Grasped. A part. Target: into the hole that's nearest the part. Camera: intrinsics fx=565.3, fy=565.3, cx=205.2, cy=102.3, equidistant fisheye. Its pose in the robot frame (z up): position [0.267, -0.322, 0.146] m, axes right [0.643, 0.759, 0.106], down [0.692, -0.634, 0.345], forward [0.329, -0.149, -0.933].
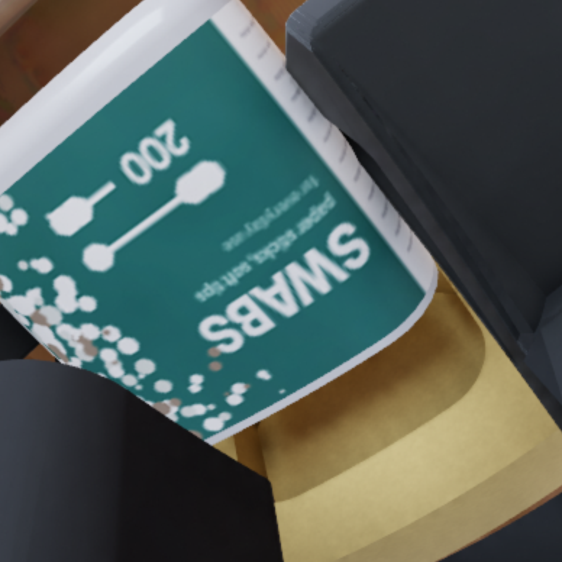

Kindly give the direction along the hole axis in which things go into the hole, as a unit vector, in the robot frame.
[1.00, 0.00, 0.00]

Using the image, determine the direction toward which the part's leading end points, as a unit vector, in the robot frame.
[0.98, -0.02, 0.21]

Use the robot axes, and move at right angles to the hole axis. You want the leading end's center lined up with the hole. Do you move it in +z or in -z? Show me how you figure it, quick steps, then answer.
Move down in the image ≈ 0.2 mm, along [0.00, -0.93, 0.38]
Move away from the camera ≈ 3.4 mm, along [0.00, -0.38, -0.93]
z: 0.2 × 0.38 + 3.4 × -0.93 = -3.1 mm
=> -z

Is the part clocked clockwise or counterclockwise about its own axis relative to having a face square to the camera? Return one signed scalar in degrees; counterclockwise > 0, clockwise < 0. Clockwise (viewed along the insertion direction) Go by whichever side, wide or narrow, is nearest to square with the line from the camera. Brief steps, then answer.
Across its leading end, its midline runs from (163, 404) to (421, 241)
Square to the camera, that would run from (163, 435) to (398, 223)
So it's rolled about 20° clockwise
=> -20

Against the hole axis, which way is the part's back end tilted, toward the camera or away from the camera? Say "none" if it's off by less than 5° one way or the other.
away

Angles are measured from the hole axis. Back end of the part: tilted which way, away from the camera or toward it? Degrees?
Away from the camera, 11°

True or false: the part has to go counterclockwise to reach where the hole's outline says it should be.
True.

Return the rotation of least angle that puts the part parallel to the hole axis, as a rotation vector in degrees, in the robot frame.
[0, 12, 1]

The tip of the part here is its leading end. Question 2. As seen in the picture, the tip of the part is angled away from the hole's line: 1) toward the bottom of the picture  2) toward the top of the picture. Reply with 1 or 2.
1

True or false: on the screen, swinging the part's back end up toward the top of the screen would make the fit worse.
True

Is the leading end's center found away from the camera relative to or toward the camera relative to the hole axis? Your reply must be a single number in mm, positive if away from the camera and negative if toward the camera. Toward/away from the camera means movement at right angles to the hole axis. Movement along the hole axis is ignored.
-3.4

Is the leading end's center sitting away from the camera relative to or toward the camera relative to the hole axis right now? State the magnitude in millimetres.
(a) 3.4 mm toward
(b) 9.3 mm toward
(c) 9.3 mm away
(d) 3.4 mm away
a

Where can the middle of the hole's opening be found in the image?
(345, 384)

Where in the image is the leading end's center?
(284, 333)

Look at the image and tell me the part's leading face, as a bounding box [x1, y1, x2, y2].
[158, 216, 436, 455]

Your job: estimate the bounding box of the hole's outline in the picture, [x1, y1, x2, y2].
[229, 268, 484, 501]

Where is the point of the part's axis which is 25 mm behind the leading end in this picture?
(202, 244)

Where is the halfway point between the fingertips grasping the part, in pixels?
(184, 200)

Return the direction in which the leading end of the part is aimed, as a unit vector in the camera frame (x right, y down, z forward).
[0.63, 0.76, 0.12]

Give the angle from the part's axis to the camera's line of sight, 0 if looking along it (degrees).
60

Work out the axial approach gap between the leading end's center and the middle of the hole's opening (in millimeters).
27.5

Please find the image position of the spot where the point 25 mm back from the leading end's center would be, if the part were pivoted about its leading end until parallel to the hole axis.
(200, 262)

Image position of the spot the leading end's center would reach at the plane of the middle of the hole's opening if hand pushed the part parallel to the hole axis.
(354, 390)

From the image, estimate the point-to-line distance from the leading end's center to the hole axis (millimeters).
3.4
